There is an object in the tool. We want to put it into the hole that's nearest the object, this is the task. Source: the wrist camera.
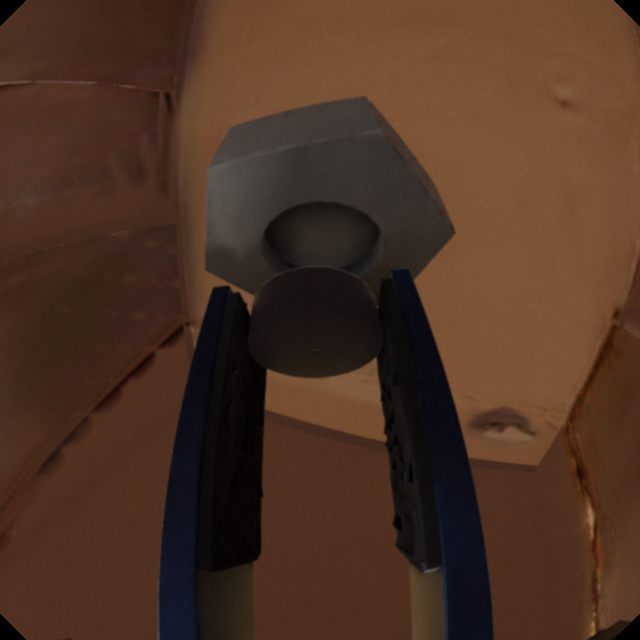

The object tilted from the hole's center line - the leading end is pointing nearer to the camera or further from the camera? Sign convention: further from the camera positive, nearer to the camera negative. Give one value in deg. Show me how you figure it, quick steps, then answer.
If it were straight, the object would be seen about 58° from end-on
It's seen about 53° from end-on
Its rear end leans 58 - 53 = 5° nearer to the camera, so its leading end points further from the camera
Final answer: 5
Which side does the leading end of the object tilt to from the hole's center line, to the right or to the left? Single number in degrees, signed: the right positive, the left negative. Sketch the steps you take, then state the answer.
Leading end at x=314, y=309
10 mm back along its center line: x=315, y=347
If it were straight, that would be at x=314, y=349
The difference has a component of 1.4 px to the right
At about 4.79 px/mm, that's 1.4 / 4.79 = 0.3 mm
Its rear end leans asin(0.3 / 10) = 2° that way, so its leading end points to the left
Final answer: -2
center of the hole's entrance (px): x=322, y=249
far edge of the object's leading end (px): x=315, y=341
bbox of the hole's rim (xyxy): [260, 201, 383, 286]
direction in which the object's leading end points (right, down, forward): [-0.03, -0.82, 0.57]
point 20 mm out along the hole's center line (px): x=322, y=315
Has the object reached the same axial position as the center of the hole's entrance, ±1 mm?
no
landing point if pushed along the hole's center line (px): x=315, y=249
